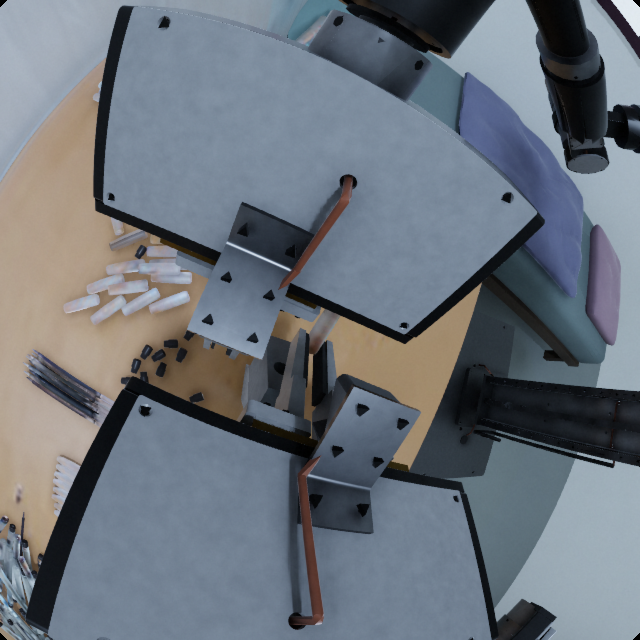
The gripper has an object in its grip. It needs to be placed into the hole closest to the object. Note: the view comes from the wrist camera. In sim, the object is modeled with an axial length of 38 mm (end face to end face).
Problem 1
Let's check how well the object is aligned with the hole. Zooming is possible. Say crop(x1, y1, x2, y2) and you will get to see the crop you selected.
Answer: crop(240, 290, 370, 420)
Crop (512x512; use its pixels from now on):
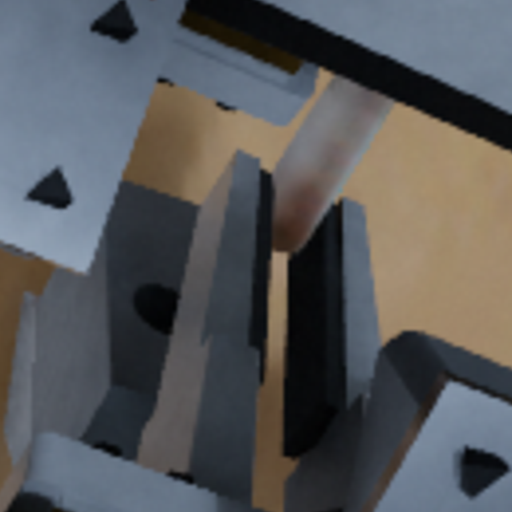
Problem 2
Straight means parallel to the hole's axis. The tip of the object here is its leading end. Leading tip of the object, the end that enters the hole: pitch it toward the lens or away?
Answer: Away
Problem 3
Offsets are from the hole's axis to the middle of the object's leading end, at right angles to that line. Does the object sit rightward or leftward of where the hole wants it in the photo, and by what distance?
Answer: Rightward, 8.5 mm
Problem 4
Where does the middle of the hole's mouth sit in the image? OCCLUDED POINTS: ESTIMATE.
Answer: (166, 310)
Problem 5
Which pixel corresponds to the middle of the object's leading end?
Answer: (270, 237)
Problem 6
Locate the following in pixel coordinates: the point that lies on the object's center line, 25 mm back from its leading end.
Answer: (351, 109)
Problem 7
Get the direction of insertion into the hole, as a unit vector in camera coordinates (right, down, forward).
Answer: [-0.47, 0.78, 0.41]
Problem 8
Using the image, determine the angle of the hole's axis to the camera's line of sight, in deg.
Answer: 55 deg
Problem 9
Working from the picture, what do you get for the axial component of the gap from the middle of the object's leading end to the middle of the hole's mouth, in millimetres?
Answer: 22.5 mm
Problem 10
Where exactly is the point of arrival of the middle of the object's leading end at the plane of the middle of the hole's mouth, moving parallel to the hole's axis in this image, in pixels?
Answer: (210, 336)
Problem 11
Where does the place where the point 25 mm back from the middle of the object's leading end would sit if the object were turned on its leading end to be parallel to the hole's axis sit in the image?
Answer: (346, 114)
